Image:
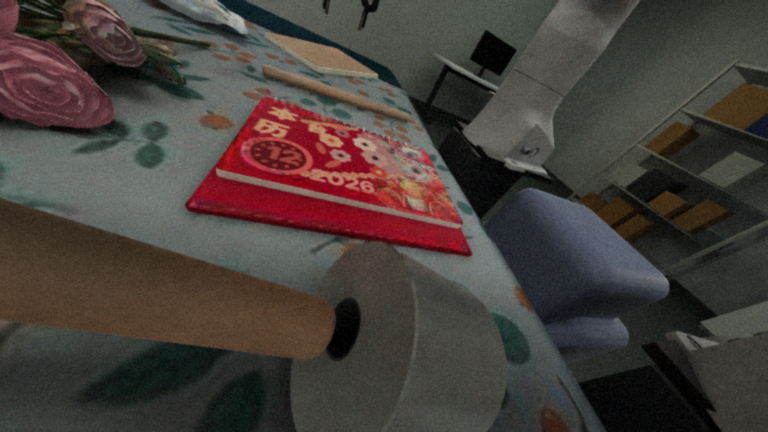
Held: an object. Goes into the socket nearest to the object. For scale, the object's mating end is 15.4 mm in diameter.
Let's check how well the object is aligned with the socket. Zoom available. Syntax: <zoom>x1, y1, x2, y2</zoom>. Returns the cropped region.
<zoom>50, 42, 440, 432</zoom>
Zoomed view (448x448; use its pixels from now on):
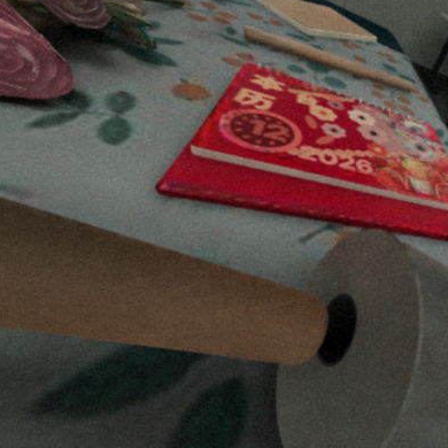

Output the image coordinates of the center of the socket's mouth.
[335, 327]

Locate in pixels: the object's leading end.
[318, 330]

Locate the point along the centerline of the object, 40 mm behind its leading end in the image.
[116, 285]

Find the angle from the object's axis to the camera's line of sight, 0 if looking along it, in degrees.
59°

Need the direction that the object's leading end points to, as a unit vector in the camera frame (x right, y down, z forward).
[0.70, 0.46, 0.54]

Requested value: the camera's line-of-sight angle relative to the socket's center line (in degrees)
56°

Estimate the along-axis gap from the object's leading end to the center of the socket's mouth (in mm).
7.4 mm

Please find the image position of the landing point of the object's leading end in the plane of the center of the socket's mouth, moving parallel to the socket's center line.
[341, 336]

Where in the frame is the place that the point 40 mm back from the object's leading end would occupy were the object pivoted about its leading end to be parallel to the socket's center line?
[117, 283]

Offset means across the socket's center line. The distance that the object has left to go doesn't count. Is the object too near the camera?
Yes

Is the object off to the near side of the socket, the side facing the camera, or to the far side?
near

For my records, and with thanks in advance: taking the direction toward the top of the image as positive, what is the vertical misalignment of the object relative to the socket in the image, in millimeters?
-1.6 mm

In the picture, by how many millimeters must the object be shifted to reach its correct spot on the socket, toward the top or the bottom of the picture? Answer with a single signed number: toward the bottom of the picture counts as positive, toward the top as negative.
-1.6 mm

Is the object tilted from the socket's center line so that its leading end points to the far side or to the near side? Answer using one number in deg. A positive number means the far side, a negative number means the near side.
0

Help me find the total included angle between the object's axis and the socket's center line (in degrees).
1°
